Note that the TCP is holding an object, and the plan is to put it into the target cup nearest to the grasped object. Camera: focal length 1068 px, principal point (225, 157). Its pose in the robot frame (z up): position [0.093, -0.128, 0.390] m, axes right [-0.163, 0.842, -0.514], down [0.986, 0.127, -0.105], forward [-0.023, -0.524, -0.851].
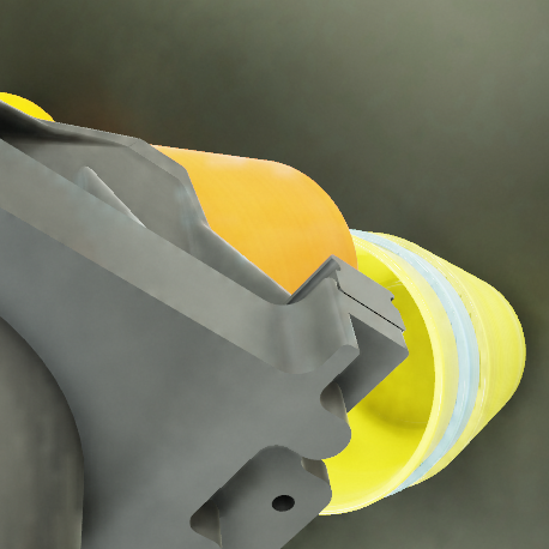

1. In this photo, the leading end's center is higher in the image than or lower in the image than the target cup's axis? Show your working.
Leading end at (266, 266), target cup at (307, 368)
Gap along the axis ≈ 27.5 mm
Pushed straight in, it lands at (314, 268)
Its miss has a component of 100.0 px toward the top of the picture
Scale that way ≈ 3.65 px/mm
Offset = 100.0 / 3.65 = 27.4 mm
Answer: higher
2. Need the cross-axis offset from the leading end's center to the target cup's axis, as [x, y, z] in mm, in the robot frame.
[27.5, 3.0, 0.0]
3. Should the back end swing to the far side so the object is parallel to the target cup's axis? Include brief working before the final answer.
If it were straight, the object would be seen about 29° from end-on
It's seen about 35° from end-on
Its back end leans 35 - 29 = 6° to the far side, so its leading end points to the near side
Answer: no
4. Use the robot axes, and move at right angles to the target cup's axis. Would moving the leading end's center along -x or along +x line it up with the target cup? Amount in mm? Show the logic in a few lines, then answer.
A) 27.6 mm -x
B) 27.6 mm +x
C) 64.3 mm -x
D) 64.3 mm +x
Move toward the bottom of the picture ≈ 27.4 mm, along [0.97, 0.25, 0.00]
Move to the far side ≈ 4.0 mm, along [0.25, -0.97, 0.00]
x: 27.4 × 0.97 + 4.0 × 0.25 = 27.6 mm
Answer: B
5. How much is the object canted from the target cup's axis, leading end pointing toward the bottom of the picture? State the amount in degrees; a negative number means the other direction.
-9
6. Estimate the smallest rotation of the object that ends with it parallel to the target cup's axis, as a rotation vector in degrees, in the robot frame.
[-3, -10, 0]
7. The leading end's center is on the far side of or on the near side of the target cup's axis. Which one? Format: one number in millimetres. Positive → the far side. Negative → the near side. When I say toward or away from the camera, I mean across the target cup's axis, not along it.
-4.0
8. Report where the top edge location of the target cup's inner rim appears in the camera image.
(299, 235)
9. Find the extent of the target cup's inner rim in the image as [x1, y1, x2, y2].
[196, 236, 434, 506]
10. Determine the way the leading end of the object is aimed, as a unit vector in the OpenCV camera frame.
[0.58, -0.07, 0.81]
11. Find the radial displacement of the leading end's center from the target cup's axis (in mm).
27.7 mm
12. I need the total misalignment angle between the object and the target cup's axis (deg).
11°
